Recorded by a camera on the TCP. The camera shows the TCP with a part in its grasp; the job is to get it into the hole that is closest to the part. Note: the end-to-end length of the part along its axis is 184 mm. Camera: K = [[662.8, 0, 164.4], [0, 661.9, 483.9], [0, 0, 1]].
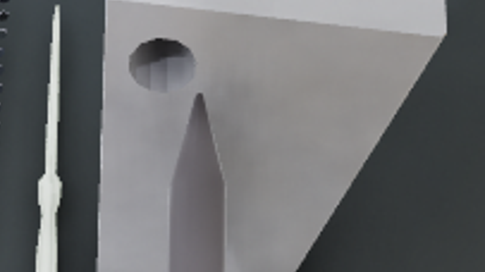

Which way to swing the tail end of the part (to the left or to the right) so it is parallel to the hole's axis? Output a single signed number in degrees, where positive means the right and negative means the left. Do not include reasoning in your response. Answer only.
0
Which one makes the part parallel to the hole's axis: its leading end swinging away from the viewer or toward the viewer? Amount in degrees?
away, 4°
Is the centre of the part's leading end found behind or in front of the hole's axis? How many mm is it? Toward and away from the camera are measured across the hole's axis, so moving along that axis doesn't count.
behind, 2.6 mm
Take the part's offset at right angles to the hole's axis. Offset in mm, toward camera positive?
-2.6 mm
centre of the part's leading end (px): (199, 93)
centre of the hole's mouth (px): (162, 66)
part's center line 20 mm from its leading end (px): (197, 223)
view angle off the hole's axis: 48°
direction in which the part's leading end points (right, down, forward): [0.02, -0.99, 0.10]
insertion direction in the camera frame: [0.01, -0.98, 0.18]
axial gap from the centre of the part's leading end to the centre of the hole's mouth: 2.1 mm
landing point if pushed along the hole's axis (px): (199, 80)
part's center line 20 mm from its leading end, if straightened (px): (198, 217)
